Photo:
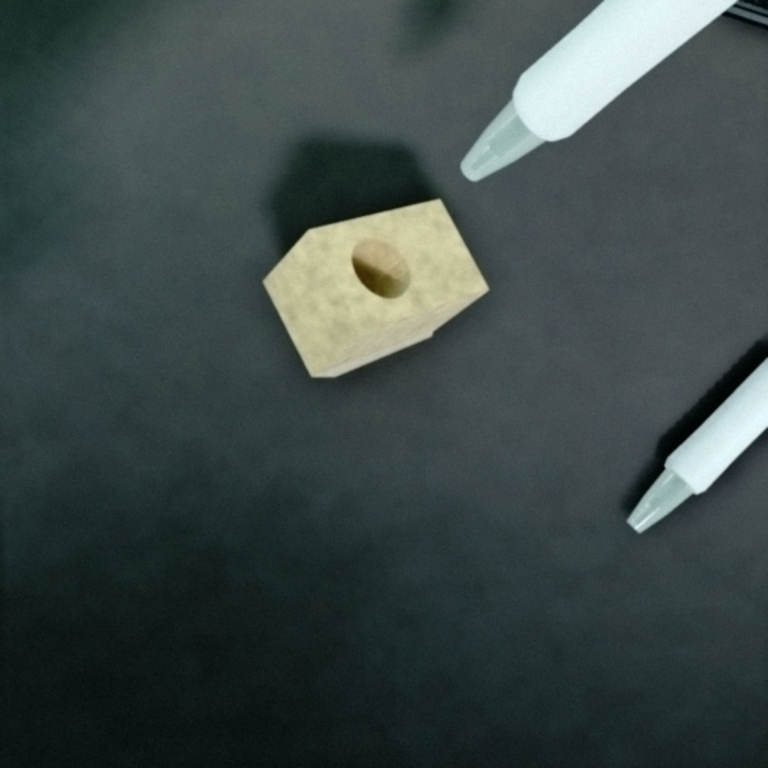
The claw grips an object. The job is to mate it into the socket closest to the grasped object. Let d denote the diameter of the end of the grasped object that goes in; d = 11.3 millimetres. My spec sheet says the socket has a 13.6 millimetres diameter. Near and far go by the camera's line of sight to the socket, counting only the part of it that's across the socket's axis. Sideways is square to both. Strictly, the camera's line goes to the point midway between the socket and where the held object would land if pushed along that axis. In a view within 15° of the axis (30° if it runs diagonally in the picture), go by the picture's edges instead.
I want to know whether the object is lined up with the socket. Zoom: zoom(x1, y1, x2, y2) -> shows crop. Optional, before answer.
zoom(260, 0, 620, 360)
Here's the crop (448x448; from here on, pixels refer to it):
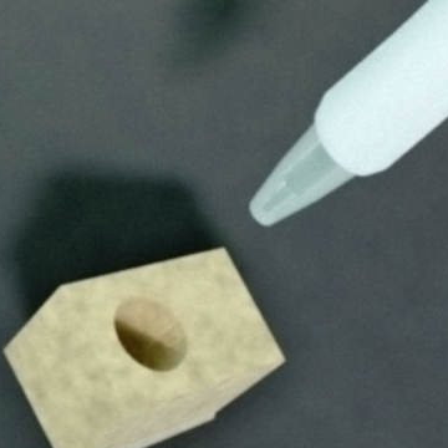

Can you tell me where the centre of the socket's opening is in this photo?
[151, 333]

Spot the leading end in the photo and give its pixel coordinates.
[262, 211]

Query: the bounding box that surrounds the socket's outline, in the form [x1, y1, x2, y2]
[113, 295, 187, 371]

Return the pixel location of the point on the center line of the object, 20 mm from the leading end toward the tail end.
[363, 124]

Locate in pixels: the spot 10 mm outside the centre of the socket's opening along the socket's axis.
[185, 301]

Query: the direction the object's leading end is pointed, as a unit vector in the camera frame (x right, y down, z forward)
[-0.55, 0.35, 0.76]

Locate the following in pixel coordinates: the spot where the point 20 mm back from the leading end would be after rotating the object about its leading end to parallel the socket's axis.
[359, 120]

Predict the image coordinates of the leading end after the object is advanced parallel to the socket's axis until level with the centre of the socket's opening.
[147, 319]

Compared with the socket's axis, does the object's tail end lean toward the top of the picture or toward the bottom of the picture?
down
